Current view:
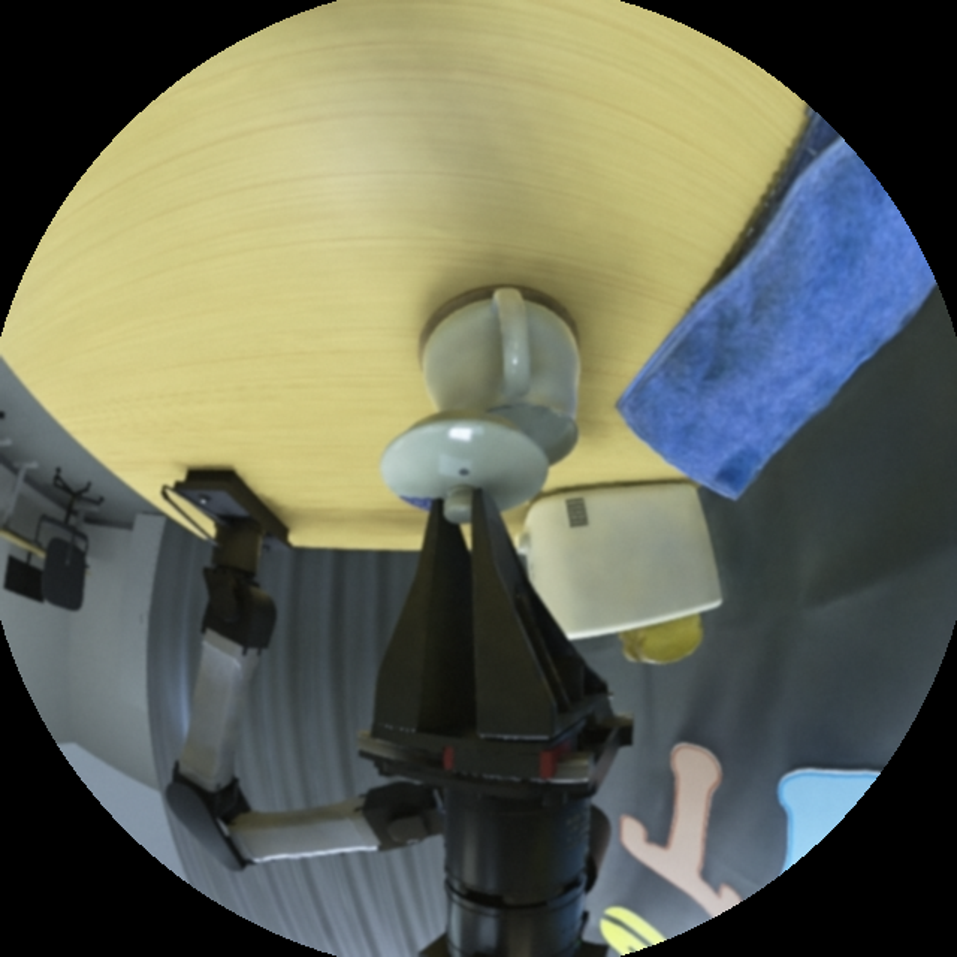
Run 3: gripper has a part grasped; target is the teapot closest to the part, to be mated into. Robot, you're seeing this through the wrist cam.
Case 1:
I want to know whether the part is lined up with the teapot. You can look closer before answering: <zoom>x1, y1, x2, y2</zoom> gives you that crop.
<zoom>310, 220, 690, 600</zoom>
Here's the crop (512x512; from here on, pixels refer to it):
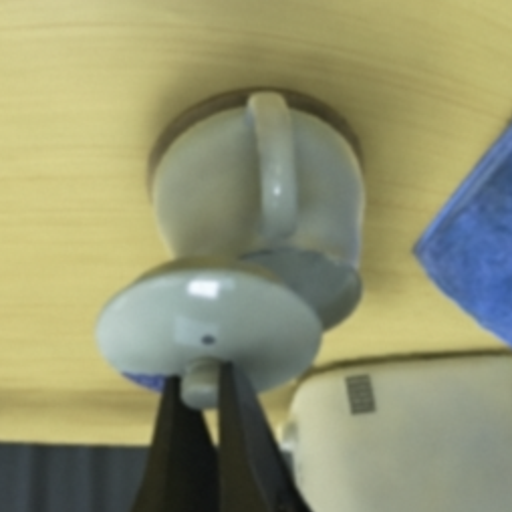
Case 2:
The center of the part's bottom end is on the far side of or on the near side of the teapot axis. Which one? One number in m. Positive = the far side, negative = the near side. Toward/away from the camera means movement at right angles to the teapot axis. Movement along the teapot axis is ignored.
-0.021
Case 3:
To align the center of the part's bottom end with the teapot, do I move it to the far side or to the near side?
far side
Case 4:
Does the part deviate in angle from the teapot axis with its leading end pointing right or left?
right
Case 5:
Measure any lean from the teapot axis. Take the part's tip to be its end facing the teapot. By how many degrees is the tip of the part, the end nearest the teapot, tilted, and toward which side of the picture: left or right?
3° to the right
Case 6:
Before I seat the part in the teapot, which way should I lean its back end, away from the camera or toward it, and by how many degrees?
Away from the camera, by 6 degrees.
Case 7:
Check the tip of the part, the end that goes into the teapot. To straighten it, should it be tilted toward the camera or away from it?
Toward the camera
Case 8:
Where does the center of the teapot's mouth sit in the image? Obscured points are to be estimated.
[274, 306]
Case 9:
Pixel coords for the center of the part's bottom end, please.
[209, 314]
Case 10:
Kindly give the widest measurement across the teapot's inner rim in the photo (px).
168 px
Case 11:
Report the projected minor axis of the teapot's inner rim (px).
89 px
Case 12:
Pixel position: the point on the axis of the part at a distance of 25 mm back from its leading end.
[207, 390]
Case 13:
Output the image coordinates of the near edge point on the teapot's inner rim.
[274, 253]
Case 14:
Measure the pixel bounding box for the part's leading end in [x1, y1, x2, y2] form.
[122, 252, 297, 360]
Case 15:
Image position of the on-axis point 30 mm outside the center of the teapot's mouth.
[285, 387]
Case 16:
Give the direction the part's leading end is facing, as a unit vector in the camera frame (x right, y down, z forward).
[0.00, -0.84, 0.54]
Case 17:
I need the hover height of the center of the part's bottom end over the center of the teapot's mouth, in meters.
0.013 m
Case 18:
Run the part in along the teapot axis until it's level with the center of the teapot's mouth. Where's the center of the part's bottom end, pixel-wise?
[207, 277]
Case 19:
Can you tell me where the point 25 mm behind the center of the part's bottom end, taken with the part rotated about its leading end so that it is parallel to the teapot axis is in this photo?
[214, 394]
